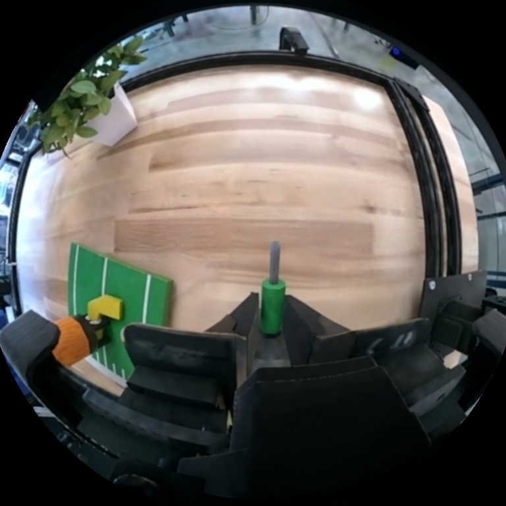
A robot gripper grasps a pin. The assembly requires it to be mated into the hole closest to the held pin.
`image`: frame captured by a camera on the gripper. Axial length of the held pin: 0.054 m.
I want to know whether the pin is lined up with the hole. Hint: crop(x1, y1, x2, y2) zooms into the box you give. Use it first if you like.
crop(200, 250, 320, 370)
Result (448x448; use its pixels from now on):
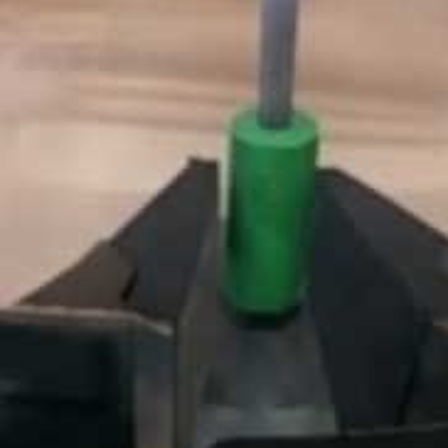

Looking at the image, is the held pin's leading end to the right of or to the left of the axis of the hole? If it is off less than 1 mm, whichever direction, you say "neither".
neither

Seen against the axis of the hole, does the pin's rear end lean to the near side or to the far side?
far side

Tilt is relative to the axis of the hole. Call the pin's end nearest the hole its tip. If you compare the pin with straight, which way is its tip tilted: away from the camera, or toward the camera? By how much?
Toward the camera, 7 degrees

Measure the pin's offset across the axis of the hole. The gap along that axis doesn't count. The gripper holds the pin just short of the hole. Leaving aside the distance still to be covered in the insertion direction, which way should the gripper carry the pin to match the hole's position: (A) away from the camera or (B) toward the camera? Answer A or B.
A

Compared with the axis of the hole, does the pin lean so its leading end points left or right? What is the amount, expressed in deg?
1° left

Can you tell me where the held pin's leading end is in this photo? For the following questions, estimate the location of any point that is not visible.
(263, 287)

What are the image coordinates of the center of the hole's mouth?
(263, 300)

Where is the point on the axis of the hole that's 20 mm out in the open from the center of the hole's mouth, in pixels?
(267, 216)

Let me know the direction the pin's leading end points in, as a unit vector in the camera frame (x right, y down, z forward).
[-0.01, 0.95, 0.30]

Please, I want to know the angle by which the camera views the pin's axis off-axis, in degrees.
50

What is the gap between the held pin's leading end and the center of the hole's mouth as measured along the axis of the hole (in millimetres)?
6.4

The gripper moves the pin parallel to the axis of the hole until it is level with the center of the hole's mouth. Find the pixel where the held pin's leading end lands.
(262, 311)

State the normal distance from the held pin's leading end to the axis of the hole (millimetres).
2.8

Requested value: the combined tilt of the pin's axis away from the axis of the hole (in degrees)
7
